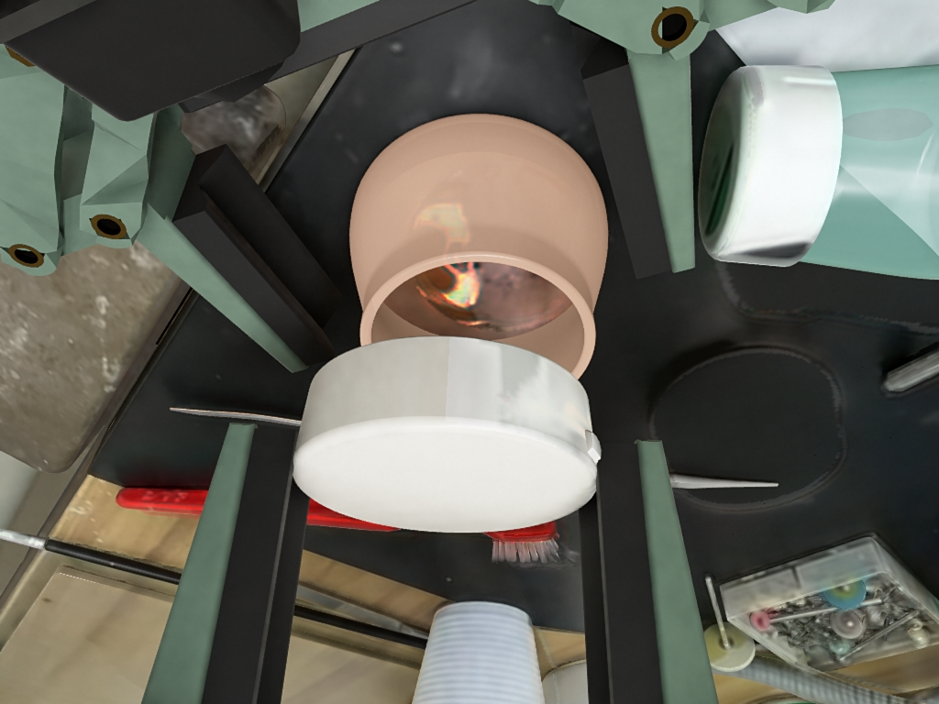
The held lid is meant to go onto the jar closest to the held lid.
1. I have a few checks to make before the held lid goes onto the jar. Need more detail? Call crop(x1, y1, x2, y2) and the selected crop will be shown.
crop(220, 80, 790, 650)
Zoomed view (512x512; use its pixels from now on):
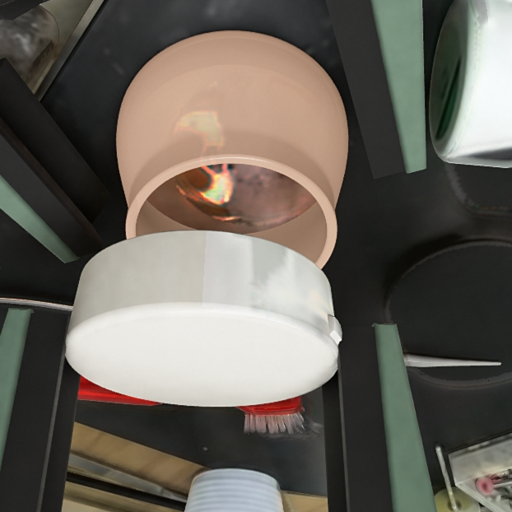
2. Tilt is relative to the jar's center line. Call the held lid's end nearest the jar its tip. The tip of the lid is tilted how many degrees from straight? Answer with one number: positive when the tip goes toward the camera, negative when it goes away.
+13.4°
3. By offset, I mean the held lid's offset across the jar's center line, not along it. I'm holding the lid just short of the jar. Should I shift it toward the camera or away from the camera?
I should shift it toward the camera.
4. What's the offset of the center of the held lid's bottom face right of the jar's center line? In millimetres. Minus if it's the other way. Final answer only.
-6
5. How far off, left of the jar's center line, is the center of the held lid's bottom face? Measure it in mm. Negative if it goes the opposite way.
+6
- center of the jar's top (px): (231, 239)
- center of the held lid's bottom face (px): (205, 294)
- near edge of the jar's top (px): (235, 154)
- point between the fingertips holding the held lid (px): (204, 318)
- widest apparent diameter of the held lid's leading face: 251 px
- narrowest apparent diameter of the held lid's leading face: 112 px
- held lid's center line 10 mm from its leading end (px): (203, 335)
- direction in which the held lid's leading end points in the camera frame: [0.03, -0.86, 0.51]
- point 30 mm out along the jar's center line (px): (229, 345)
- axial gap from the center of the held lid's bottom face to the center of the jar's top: 12 mm
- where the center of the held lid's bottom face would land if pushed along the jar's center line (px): (207, 255)
